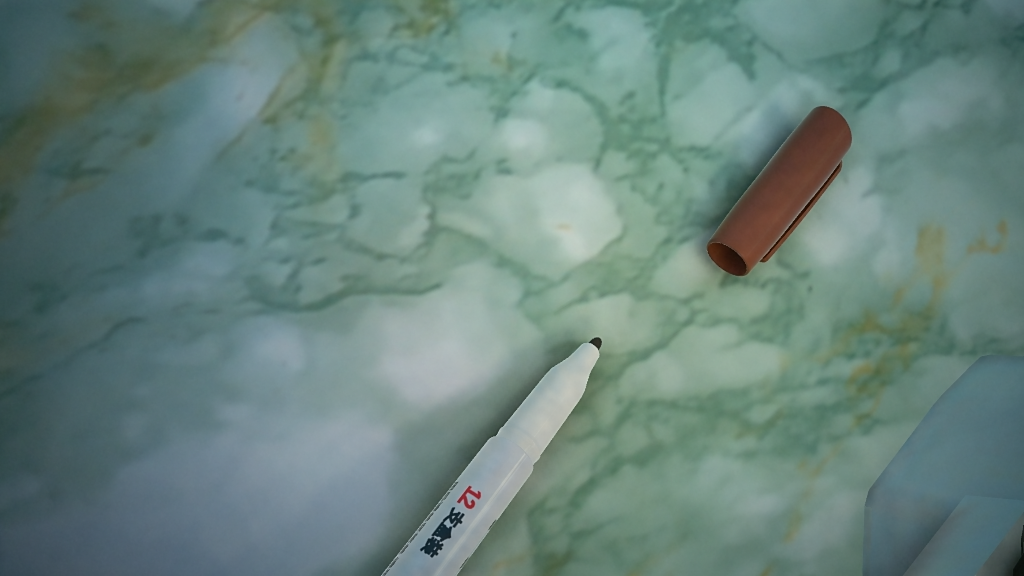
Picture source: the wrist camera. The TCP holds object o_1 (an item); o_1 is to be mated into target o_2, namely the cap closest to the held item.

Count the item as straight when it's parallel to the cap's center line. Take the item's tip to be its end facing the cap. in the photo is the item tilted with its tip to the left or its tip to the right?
left
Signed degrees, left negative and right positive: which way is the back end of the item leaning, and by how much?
+2°
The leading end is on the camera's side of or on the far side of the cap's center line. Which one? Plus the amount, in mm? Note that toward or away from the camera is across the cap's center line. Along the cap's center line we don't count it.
0 mm
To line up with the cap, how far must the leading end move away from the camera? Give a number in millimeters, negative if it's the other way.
0
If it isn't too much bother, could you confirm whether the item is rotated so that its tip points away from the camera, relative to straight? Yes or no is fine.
Yes
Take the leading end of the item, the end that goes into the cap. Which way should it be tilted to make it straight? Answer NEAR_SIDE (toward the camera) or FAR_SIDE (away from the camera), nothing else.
NEAR_SIDE
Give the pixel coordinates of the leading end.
[599, 338]
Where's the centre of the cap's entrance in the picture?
[727, 259]
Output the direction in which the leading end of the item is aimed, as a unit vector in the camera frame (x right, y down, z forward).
[0.54, -0.64, 0.55]
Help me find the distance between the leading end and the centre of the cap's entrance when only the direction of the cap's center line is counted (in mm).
32 mm
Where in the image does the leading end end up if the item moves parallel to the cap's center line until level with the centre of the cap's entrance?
[689, 229]
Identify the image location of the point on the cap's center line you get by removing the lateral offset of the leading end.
[638, 370]
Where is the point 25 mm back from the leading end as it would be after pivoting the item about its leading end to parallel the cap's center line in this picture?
[522, 431]
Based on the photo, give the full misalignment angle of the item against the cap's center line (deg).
13 degrees
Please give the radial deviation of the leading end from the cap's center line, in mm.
10 mm
